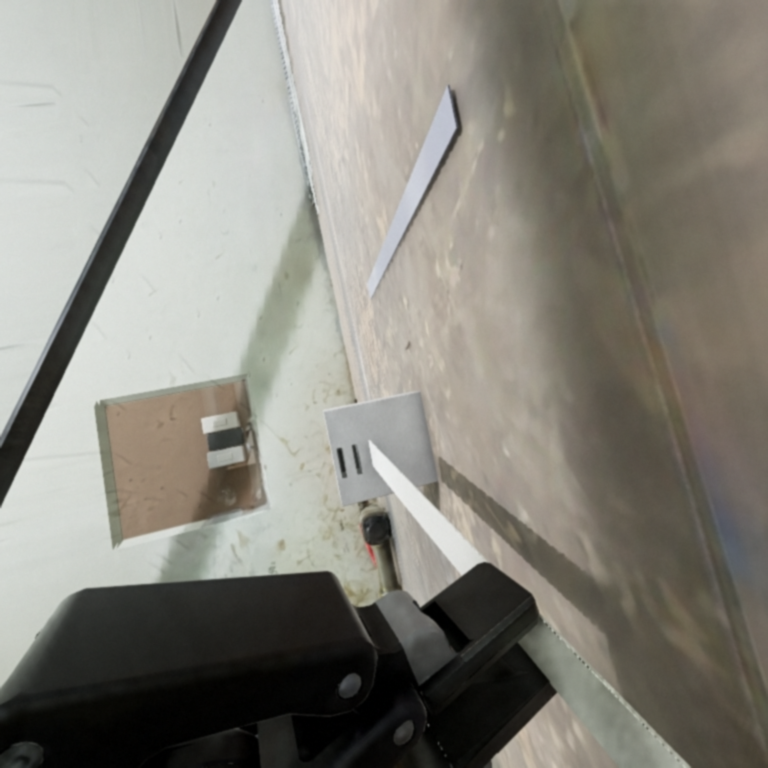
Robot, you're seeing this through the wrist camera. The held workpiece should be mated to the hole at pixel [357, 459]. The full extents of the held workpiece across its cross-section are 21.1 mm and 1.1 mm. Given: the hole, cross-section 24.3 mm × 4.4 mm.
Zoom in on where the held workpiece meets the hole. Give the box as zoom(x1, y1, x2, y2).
zoom(320, 410, 420, 510)
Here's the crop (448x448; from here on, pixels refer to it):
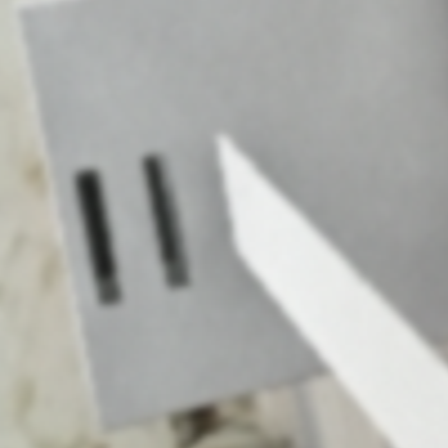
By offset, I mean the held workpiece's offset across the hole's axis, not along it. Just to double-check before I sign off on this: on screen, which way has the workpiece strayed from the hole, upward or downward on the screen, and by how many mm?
Upward, 7.8 mm
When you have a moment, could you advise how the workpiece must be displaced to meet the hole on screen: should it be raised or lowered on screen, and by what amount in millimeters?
Lowered, 7.8 mm
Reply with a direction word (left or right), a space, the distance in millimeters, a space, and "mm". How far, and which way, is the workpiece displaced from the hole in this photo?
right 8.3 mm
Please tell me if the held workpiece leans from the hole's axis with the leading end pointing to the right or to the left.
Left
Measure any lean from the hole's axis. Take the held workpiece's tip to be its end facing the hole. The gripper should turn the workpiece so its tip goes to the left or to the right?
So the tip goes to the right.
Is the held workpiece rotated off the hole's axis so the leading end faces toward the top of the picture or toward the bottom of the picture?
Up
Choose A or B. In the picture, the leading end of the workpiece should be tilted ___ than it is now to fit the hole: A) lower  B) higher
A
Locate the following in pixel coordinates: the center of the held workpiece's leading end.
(230, 193)
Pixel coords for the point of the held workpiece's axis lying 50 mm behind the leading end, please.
(327, 301)
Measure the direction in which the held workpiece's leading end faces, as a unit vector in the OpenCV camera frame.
[-0.30, -0.11, 0.95]
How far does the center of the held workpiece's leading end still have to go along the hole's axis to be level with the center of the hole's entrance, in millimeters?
Unclear from nearly end-on: roughly 15 to 45 mm. A side view would settle it.
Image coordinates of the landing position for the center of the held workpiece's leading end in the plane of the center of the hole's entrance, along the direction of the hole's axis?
(213, 176)
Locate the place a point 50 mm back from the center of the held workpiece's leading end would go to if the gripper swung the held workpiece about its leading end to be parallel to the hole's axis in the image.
(285, 248)
